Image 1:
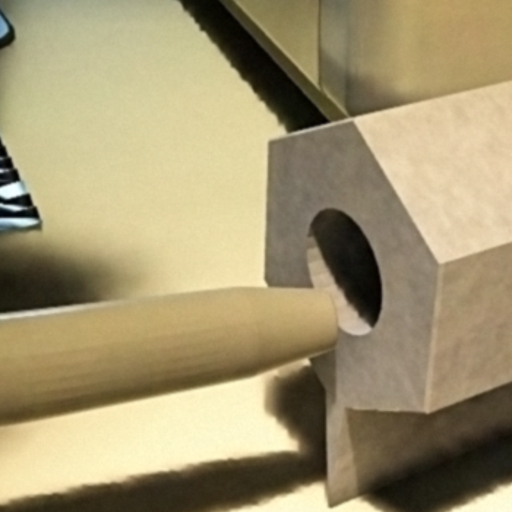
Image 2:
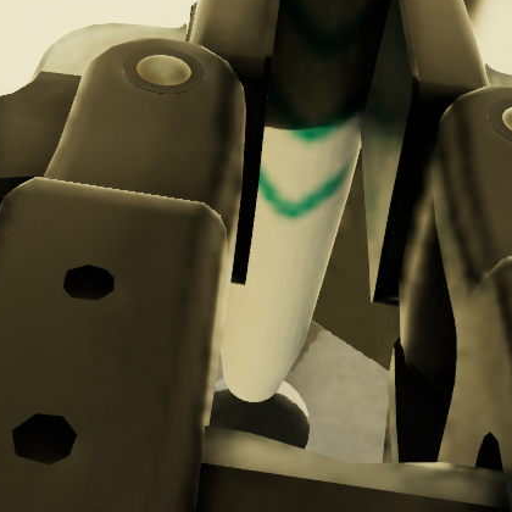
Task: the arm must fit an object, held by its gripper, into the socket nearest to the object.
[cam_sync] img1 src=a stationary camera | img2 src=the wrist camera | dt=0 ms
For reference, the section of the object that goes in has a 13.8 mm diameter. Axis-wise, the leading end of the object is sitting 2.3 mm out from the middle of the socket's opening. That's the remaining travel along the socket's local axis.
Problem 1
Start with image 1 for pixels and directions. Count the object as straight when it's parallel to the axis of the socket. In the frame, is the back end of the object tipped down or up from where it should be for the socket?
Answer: up
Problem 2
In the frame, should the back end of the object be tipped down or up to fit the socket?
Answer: down
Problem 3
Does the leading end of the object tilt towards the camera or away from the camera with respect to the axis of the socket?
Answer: towards
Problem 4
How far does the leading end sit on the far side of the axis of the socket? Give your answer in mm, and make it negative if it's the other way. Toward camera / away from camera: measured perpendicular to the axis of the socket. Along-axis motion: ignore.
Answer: 3.7
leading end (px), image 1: (328, 319)
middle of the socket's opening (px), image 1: (343, 272)
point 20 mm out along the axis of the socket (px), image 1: (214, 311)
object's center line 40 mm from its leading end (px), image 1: (29, 366)
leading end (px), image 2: (252, 375)
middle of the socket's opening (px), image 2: (247, 427)
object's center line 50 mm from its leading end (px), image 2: (299, 142)
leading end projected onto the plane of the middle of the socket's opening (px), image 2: (253, 385)
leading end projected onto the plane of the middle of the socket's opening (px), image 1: (342, 314)
